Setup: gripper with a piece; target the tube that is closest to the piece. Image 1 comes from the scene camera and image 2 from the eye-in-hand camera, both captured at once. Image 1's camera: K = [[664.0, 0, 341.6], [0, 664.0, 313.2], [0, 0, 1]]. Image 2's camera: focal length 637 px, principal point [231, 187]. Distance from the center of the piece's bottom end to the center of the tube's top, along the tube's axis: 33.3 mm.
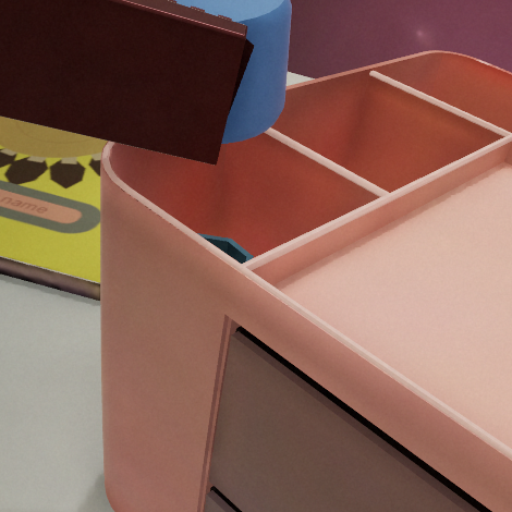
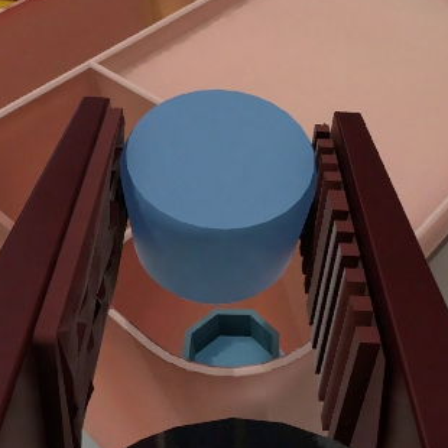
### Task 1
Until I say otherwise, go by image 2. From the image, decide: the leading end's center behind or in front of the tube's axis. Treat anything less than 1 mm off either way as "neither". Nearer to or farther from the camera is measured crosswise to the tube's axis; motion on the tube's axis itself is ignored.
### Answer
neither

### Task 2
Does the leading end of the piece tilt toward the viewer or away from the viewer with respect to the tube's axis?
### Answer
Away

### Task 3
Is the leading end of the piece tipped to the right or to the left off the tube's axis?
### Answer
Left
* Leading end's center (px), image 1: [214, 108]
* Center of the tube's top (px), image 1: [206, 259]
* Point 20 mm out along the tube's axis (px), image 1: [212, 175]
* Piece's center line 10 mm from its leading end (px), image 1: [210, 56]
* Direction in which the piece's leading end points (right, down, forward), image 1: [-0.07, 0.69, 0.72]
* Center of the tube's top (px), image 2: [230, 348]
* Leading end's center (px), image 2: [214, 239]
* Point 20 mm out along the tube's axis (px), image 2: [223, 287]
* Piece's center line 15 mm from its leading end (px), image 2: [218, 180]
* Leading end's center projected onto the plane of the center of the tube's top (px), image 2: [227, 351]
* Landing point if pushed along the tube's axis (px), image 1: [203, 257]
